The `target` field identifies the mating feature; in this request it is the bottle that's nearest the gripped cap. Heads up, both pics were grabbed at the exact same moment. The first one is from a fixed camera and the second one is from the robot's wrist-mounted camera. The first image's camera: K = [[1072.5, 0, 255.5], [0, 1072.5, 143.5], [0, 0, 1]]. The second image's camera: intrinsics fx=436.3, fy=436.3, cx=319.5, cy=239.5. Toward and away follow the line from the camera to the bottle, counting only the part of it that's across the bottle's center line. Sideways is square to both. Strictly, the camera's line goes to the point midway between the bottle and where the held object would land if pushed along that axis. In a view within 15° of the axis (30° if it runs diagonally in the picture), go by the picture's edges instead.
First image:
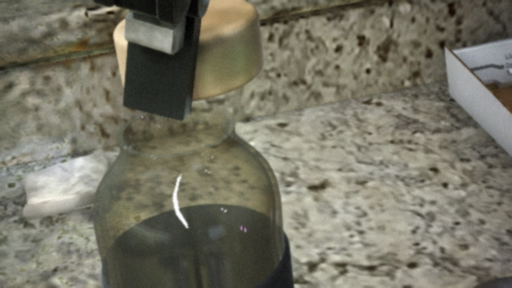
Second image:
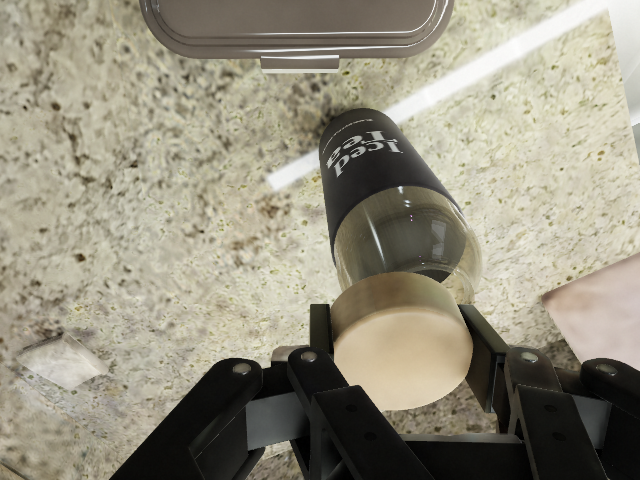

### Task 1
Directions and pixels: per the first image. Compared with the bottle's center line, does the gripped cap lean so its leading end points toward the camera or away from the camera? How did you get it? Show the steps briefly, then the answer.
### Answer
If it were straight, the gripped cap would be seen about 67° from end-on
It's seen about 69° from end-on
Its tail end leans 69 - 67 = 2° away from the camera, so its leading end points toward the camera
=> toward
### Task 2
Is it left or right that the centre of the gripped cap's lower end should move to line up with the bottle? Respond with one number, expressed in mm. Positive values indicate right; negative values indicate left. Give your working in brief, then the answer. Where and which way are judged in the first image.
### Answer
Leading end at (194, 75), bottle at (176, 128)
Gap along the axis ≈ 12.4 mm
Pushed straight on, it lands at (199, 107)
Its miss has a component of 25.7 px right
Scale that way ≈ 2.88 px/mm
Offset = 25.7 / 2.88 = 8.9 mm
=> -8.9
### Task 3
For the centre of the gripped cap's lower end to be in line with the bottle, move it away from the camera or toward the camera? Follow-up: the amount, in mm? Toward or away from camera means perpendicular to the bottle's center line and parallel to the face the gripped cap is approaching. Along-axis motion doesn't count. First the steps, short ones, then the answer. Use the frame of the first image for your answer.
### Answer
The first image: leading end at (194, 75), bottle at (176, 128)
The second image: leading end at (391, 322), bottle at (424, 307)
Let g be the gap along the axis, d the offset away from the first image's camera, and s the offset to the right in the first image
s ≈ 8.9 mm
In the first image it looks 17.2 mm out along the axis: 0.9 g + 0.43 d - 0.01 s = 17.2
In the second image it looks -13.9 mm across the axis (right is positive): -1.0 d + 0.02 s = -13.9
Solving: g = 12.5 mm, d = 14.1 mm
=> toward, 14.1 mm
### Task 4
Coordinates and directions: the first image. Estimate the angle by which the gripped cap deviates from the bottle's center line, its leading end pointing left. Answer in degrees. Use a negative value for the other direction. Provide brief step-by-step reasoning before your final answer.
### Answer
Leading end at (194, 75)
10 mm back along its center line: (189, 48)
If it were straight, that would be at (190, 49)
The difference has a component of 0.7 px left
At about 2.9 px/mm, that's 0.7 / 2.9 = 0.2 mm
Its tail end leans asin(0.2 / 10) = 1° that way, so its leading end points right
=> -1
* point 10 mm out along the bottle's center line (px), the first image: (172, 102)
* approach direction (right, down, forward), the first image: [0.10, 0.88, 0.45]
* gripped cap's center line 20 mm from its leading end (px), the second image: (400, 362)
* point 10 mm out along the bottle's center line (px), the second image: (431, 323)
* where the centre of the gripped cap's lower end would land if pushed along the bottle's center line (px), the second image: (385, 302)
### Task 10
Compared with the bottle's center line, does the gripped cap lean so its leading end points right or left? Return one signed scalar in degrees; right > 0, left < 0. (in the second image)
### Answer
2
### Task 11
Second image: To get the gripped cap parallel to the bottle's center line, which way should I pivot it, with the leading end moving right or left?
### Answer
left
